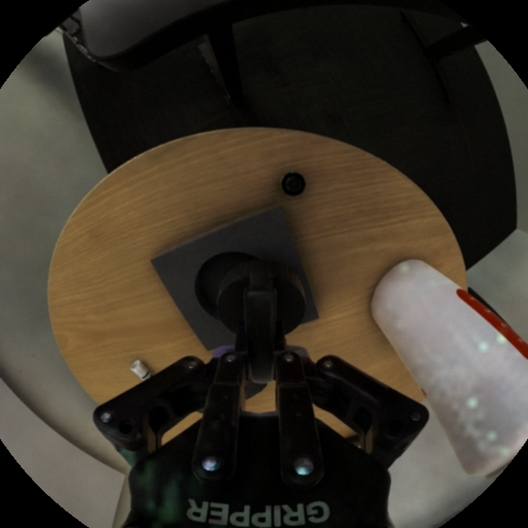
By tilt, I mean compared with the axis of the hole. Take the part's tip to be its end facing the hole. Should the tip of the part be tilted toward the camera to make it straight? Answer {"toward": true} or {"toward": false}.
{"toward": false}
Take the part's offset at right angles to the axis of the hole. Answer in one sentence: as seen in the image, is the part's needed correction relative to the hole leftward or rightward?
Its needed correction is leftward.
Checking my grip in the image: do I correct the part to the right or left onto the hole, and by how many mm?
Left, 22.4 mm
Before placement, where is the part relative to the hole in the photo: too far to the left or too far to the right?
It's too far to the right.
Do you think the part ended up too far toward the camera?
Yes
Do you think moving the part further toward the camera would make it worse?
Yes
